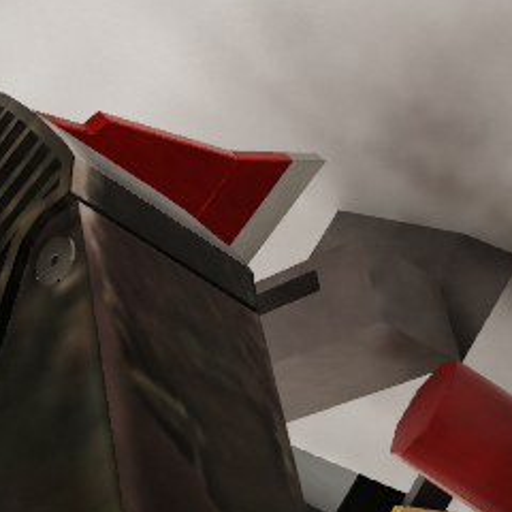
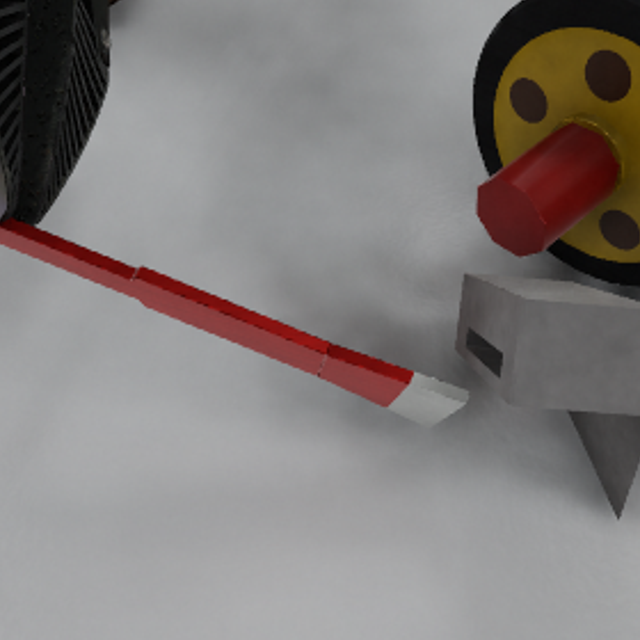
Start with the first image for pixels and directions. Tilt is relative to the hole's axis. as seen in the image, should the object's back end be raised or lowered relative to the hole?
it should be raised.
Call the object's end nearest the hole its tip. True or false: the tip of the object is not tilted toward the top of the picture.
False
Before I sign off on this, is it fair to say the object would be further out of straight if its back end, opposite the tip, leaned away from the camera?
No
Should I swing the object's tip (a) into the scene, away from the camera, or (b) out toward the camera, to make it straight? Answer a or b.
b
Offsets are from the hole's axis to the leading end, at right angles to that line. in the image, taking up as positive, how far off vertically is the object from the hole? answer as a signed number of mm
+19.9 mm
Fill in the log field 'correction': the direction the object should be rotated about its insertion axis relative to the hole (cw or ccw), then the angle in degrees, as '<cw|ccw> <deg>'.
cw 29
